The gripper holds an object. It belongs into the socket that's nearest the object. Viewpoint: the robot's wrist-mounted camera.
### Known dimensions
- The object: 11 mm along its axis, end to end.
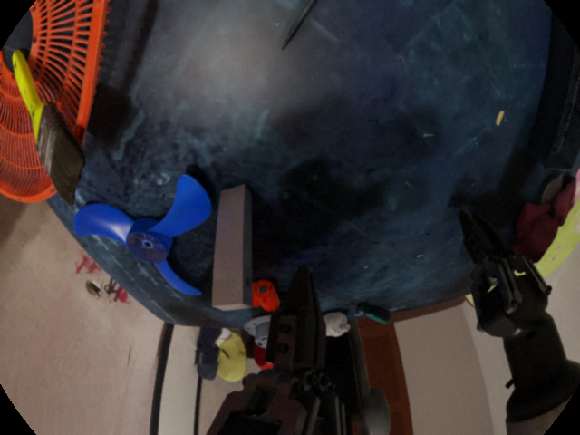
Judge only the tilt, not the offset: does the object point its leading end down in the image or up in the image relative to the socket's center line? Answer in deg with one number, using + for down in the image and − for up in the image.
5
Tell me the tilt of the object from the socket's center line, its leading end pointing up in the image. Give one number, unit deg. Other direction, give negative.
-5
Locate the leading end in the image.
(295, 274)
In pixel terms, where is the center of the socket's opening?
(247, 282)
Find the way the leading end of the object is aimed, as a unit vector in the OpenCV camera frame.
[-0.93, 0.31, 0.18]
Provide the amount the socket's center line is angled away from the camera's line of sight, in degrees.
65°
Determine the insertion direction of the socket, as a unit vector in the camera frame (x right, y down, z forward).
[-0.95, 0.23, 0.19]
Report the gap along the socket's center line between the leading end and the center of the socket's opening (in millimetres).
34.3 mm
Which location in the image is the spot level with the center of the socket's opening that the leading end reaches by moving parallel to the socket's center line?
(246, 282)
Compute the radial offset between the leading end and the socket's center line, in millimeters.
1.6 mm
